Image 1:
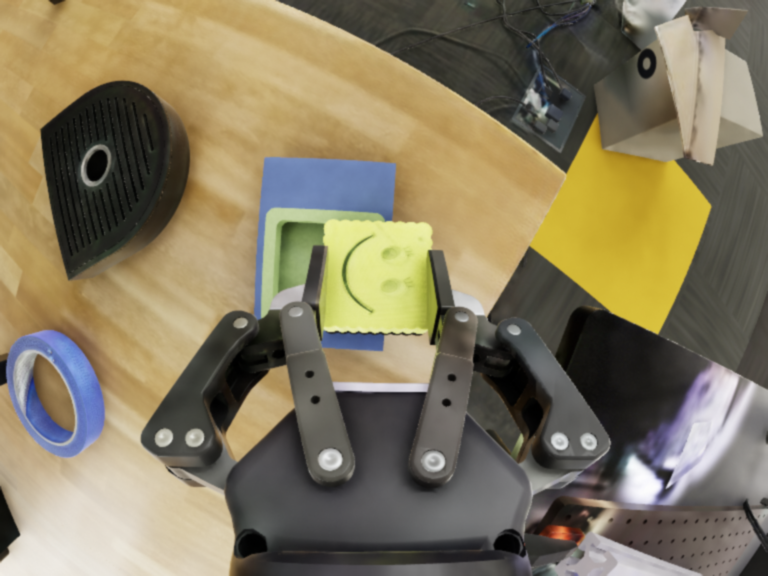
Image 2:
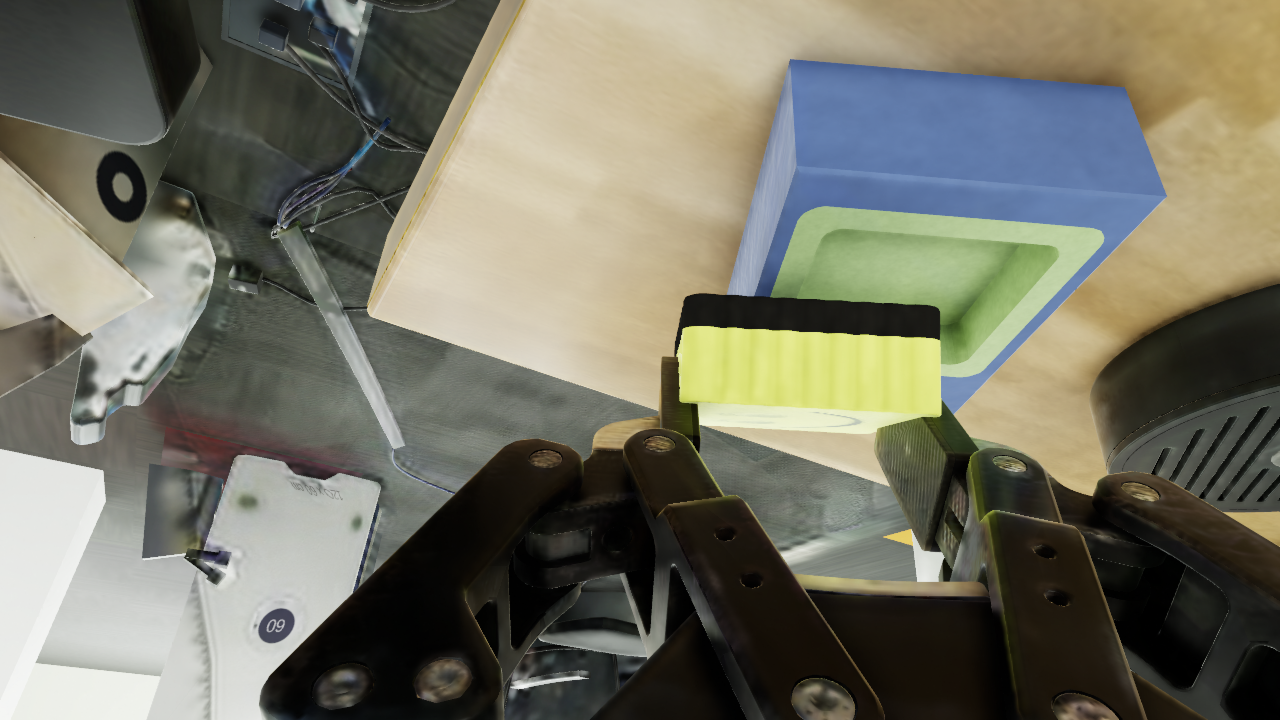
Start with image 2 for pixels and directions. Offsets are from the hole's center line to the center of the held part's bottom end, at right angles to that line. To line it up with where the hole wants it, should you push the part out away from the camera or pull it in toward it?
Push out
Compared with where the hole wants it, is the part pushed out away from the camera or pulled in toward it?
Pulled in
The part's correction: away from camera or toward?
Away from the camera.
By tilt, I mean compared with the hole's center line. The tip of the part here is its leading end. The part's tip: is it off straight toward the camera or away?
Toward, by 19°.
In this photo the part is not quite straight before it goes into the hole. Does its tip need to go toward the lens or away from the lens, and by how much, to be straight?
Away from the lens, 19°
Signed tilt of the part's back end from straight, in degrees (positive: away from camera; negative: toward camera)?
+19°
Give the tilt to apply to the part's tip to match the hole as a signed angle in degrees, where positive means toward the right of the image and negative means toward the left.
-5°
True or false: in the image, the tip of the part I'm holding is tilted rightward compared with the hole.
True
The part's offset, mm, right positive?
-25.7 mm
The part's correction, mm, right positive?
25.7 mm
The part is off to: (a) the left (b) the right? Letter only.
a
